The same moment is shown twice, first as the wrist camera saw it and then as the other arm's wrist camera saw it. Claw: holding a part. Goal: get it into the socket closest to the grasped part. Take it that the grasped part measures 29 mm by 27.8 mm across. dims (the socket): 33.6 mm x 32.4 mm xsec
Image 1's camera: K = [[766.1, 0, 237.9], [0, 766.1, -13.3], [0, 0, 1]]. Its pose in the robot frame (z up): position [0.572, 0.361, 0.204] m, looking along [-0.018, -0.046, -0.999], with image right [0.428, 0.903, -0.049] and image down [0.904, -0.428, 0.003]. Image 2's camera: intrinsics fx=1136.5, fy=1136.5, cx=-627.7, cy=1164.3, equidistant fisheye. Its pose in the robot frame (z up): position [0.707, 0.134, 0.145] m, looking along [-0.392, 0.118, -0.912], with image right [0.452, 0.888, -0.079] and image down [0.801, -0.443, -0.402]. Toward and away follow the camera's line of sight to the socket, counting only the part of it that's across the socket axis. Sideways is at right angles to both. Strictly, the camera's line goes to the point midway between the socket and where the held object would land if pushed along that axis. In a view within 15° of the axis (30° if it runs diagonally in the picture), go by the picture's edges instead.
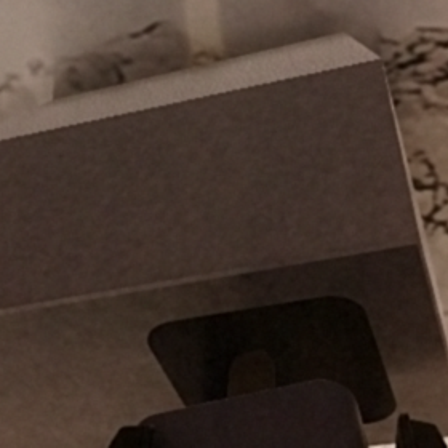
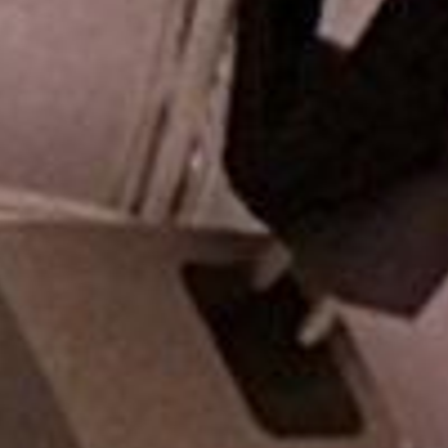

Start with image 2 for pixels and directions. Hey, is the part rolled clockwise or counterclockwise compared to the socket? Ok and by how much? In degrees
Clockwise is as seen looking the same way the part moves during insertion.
Clockwise, 1°
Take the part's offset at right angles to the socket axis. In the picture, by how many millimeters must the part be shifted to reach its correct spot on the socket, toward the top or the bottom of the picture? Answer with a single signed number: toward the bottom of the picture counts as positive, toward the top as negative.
+4.5 mm
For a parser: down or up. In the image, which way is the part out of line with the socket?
up
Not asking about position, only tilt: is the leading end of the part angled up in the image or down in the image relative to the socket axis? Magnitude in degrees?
Down, 14°
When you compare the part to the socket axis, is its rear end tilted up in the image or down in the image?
Up
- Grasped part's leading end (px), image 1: (263, 391)
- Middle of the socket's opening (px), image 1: (276, 375)
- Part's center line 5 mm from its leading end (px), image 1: (263, 419)
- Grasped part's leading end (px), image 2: (279, 313)
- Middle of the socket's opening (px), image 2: (277, 348)
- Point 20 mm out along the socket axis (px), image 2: (349, 299)
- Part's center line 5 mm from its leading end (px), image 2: (292, 293)
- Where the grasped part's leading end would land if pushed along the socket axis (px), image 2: (262, 324)
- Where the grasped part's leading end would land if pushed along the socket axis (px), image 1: (262, 359)
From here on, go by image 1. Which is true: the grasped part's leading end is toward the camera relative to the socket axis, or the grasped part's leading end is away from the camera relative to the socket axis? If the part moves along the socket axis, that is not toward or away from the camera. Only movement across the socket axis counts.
Toward
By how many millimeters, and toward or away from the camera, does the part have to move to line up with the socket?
4.2 mm away from the camera.
